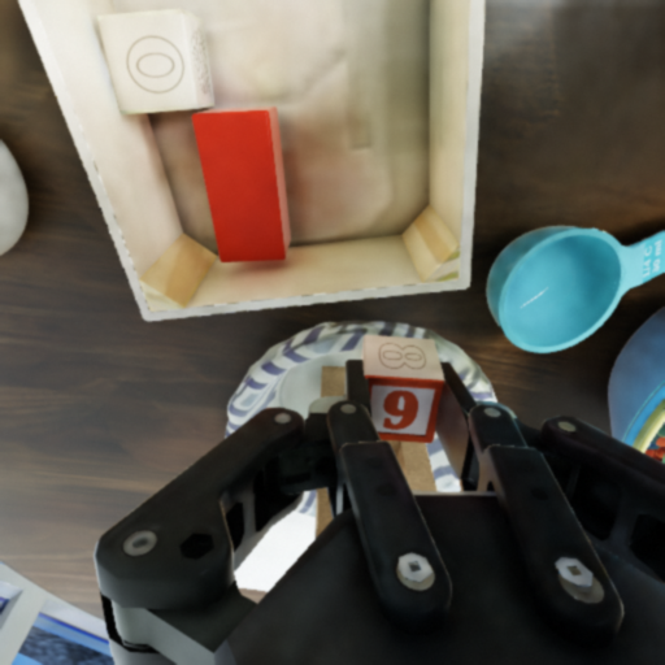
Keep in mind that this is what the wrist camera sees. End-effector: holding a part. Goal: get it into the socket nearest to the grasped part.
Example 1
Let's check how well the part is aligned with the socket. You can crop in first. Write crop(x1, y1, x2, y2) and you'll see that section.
crop(250, 340, 500, 590)
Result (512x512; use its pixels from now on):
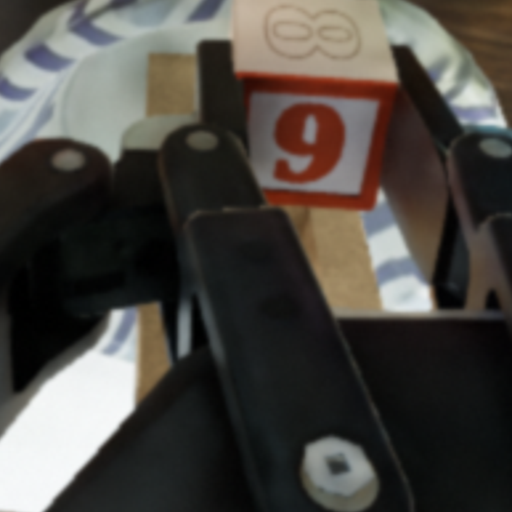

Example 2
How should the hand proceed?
Turn the part 3° counterclockwise, as seen from its tail end. Move the part 0.005 m left and 0.002 m away from the camera. Then guide it straight in.

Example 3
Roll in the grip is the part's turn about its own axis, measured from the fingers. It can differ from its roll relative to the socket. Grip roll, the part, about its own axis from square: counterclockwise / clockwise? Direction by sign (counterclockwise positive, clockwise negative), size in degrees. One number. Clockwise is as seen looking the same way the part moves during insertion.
-3

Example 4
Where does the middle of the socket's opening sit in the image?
(251, 254)

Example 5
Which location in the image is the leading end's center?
(292, 153)

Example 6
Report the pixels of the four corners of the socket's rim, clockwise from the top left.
(183, 201), (309, 206), (329, 314), (186, 309)

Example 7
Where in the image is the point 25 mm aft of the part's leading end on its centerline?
(308, 50)

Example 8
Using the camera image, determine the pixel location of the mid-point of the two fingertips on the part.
(296, 91)

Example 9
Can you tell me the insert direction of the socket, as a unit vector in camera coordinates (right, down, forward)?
[-0.06, 0.86, 0.51]

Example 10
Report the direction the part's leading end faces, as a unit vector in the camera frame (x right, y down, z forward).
[-0.04, 0.86, 0.51]

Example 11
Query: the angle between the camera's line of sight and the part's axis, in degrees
49°

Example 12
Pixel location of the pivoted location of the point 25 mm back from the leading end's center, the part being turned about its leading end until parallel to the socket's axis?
(310, 51)

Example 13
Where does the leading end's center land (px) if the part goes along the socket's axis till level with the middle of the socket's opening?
(273, 266)

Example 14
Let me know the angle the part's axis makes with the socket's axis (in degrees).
1°
